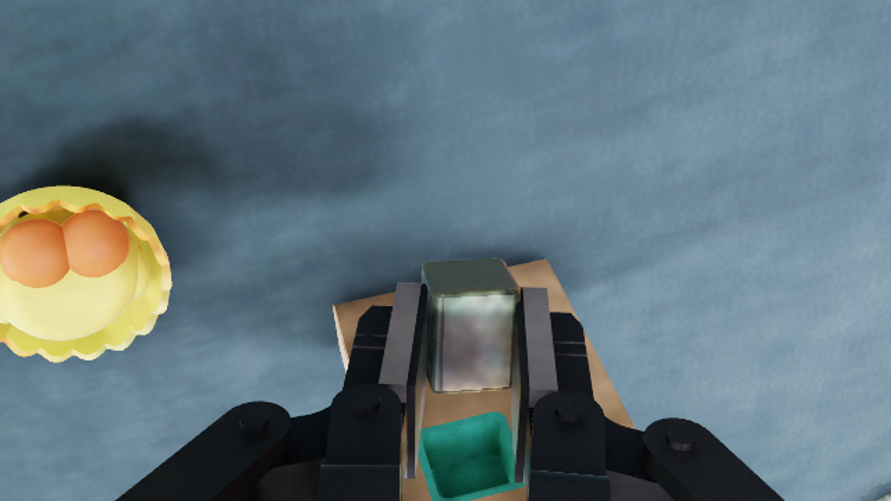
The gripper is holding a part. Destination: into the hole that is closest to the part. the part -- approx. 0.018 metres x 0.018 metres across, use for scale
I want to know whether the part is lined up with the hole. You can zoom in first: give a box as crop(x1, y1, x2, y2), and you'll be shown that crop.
crop(290, 191, 600, 501)
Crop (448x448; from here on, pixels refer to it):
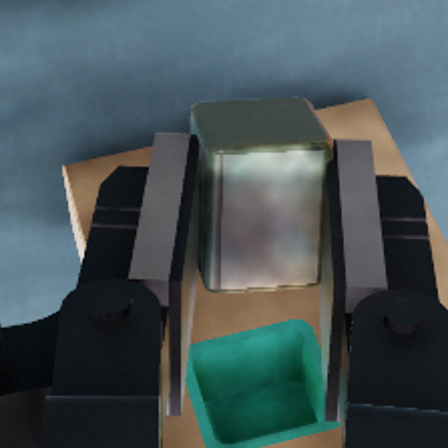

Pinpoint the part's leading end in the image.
(255, 263)

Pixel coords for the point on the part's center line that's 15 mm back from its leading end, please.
(259, 171)

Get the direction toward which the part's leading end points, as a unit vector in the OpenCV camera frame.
[-0.02, 0.93, 0.36]

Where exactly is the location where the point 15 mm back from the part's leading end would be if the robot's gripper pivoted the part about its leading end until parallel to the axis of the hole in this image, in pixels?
(252, 192)

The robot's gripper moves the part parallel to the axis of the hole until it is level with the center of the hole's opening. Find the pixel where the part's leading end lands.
(262, 382)

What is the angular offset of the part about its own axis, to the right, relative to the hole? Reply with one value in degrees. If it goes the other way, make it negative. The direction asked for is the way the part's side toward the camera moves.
-5

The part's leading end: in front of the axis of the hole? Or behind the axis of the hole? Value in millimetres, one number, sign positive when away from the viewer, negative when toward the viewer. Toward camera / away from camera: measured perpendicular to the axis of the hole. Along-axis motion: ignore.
0.4

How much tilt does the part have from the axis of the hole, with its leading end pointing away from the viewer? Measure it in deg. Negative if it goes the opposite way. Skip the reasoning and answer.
-20

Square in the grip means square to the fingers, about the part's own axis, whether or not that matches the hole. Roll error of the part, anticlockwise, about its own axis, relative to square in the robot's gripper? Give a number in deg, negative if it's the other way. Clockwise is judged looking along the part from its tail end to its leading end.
12

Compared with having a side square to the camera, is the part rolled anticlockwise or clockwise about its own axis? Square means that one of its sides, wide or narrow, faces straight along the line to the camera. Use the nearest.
Anticlockwise
